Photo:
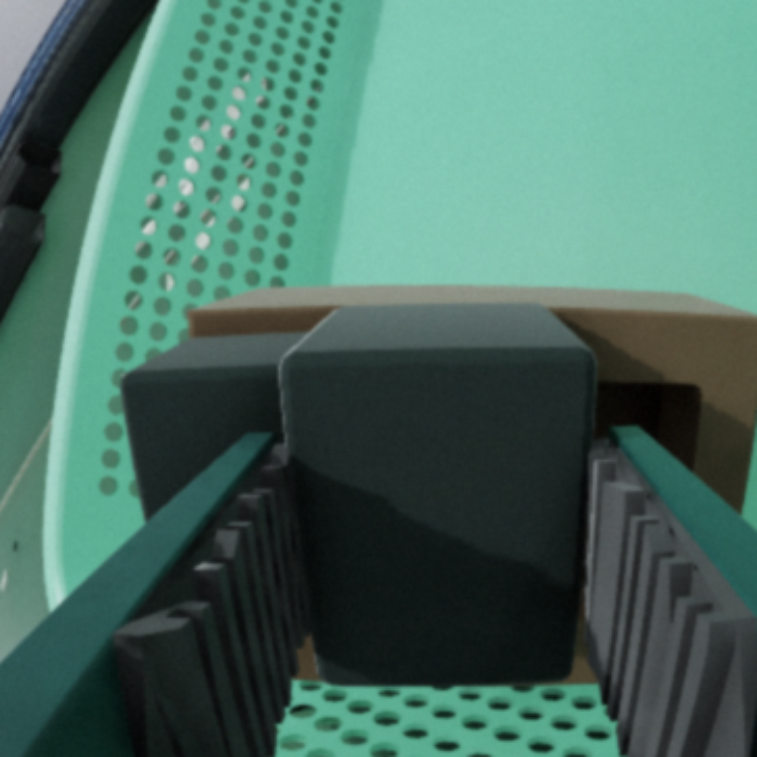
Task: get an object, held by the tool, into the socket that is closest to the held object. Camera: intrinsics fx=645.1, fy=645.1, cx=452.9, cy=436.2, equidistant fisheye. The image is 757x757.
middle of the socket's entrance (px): x=520, y=510
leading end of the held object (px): x=363, y=437
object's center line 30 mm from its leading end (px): x=337, y=515
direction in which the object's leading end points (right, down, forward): [-0.01, -0.33, 0.94]
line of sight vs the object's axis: 21 deg
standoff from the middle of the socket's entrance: 1 mm
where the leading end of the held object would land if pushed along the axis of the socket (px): x=364, y=435
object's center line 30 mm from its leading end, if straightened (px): x=331, y=509
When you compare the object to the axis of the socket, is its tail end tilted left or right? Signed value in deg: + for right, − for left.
+1
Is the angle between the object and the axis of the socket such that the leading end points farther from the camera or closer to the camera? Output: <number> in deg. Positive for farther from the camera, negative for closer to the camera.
-2
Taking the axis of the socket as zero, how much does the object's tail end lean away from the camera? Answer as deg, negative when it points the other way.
+2
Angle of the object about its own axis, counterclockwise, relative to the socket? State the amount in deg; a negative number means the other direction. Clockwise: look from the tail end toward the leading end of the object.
+1
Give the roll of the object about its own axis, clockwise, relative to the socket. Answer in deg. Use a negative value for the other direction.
-1
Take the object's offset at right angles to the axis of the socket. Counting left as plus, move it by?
-28 mm
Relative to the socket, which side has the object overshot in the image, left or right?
Left
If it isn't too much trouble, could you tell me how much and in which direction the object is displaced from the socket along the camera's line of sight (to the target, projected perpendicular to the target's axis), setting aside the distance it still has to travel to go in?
13 mm toward the camera
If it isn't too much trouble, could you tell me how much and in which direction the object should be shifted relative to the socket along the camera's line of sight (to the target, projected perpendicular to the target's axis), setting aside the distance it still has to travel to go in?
13 mm away from the camera
